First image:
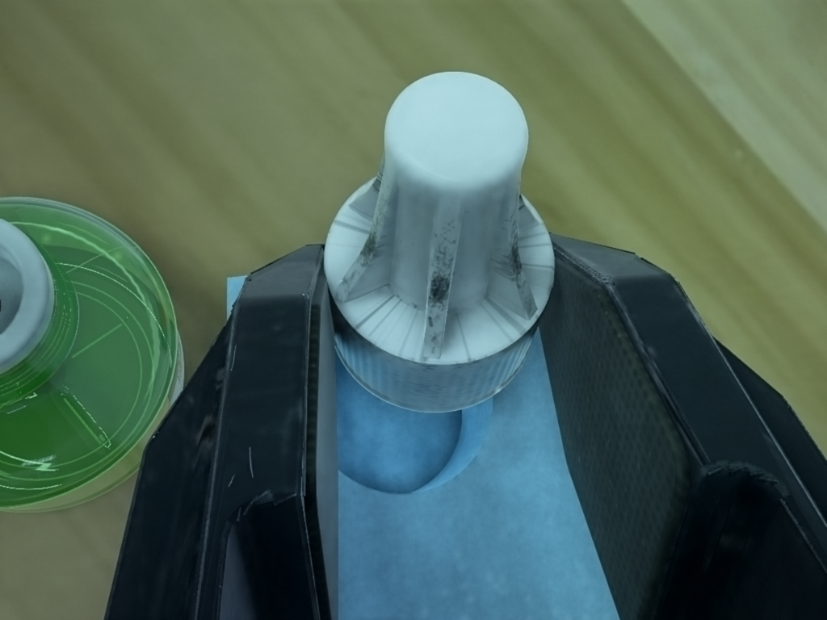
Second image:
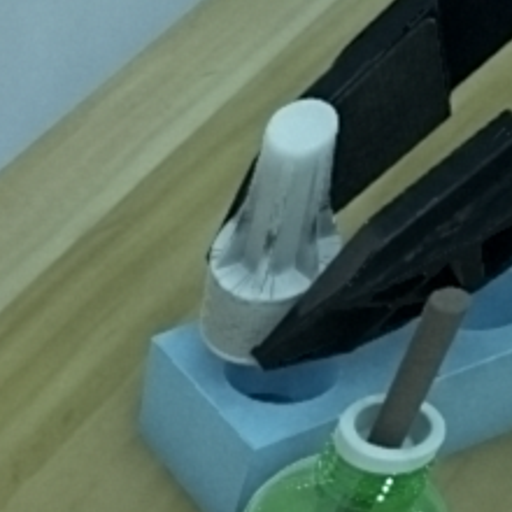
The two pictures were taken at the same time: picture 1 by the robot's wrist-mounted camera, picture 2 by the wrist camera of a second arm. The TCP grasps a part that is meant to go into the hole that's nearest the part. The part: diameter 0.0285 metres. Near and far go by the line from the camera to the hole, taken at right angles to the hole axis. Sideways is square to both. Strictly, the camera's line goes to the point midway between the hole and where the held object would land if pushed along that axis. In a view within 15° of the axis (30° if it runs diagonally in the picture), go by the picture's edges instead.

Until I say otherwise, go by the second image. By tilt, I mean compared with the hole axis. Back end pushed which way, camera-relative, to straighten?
Away from the camera.

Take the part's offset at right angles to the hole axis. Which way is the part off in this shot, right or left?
It's off to the left.

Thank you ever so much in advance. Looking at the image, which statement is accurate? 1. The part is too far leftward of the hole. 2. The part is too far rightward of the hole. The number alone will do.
1

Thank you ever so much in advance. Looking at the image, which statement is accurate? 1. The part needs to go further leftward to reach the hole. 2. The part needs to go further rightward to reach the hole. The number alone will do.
2

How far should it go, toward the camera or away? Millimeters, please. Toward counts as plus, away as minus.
-3 mm

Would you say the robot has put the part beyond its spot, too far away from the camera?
No

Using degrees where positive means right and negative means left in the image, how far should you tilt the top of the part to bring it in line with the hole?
2°

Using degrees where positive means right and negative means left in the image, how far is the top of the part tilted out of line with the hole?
-2°
